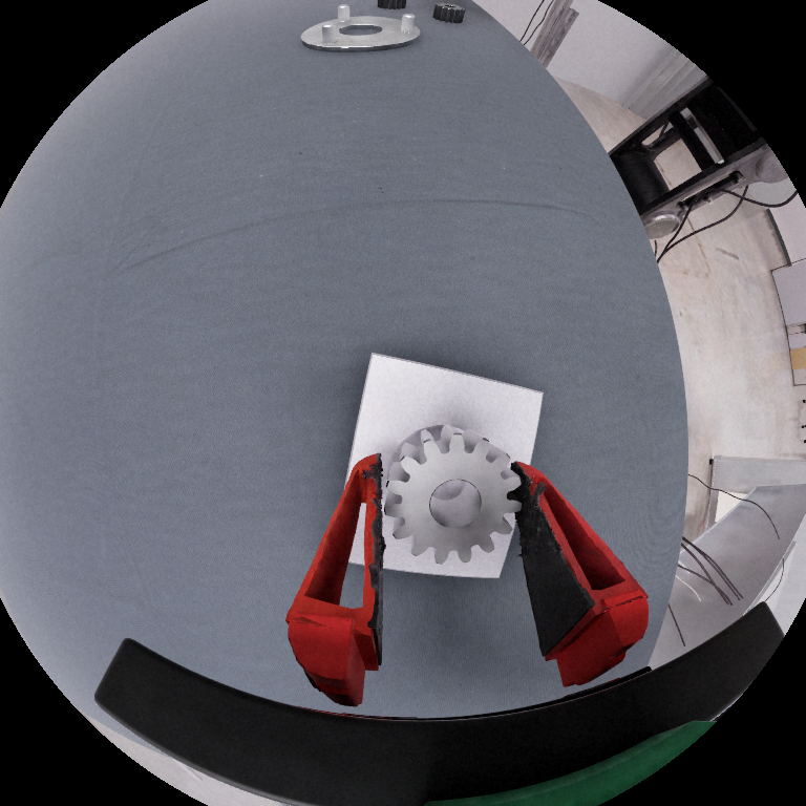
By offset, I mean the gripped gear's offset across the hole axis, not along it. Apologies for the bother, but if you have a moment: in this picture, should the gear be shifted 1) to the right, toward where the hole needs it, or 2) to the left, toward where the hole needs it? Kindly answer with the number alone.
1

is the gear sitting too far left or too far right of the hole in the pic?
too far left

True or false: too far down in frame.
False

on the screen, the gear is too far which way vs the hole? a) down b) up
b

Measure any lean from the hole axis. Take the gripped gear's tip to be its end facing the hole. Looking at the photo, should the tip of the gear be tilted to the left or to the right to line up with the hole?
To the left.

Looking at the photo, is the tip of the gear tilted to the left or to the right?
To the right.

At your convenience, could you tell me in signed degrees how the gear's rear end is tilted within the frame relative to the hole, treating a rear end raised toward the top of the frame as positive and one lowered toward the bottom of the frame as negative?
-3.0°
